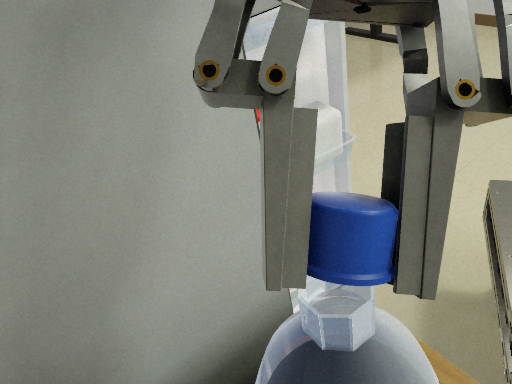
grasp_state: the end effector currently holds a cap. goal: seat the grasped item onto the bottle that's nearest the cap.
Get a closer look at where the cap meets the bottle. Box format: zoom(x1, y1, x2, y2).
zoom(260, 150, 440, 330)
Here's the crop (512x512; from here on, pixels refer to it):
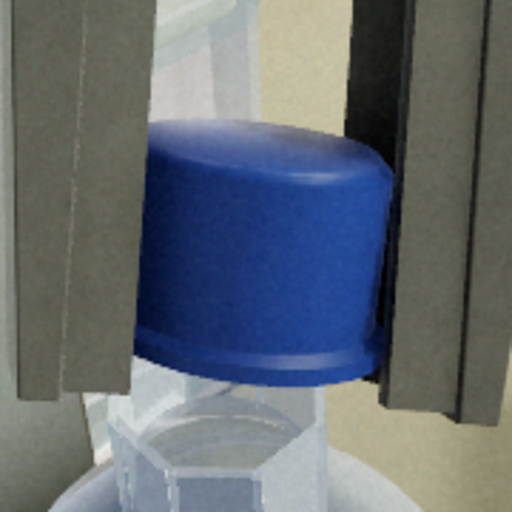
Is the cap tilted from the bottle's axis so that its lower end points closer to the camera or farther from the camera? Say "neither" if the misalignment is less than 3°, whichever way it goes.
Closer
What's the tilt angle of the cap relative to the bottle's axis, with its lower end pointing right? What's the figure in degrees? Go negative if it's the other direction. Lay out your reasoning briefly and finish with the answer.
Lower end at (235, 329)
20 mm back along its center line: (253, 165)
If it were straight, that would be at (226, 205)
The difference has a component of 31.4 px right
At about 9.08 px/mm, that's 31.4 / 9.08 = 3.5 mm
Its tail end leans asin(3.5 / 20) = 10° that way, so its lower end points left
=> -10
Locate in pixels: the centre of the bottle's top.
(215, 387)
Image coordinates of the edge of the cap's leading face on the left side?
(92, 312)
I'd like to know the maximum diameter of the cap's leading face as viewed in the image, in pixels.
294
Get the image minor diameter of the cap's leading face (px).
95
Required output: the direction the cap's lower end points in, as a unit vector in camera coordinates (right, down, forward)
[-0.07, 0.98, 0.18]
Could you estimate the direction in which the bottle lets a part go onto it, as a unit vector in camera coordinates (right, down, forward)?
[0.17, 0.78, 0.60]
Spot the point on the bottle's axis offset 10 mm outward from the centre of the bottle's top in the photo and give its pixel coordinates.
(210, 332)
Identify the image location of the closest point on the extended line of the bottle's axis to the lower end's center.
(210, 337)
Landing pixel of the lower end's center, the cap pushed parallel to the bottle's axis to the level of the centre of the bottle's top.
(238, 380)
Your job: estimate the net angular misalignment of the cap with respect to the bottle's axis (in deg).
30
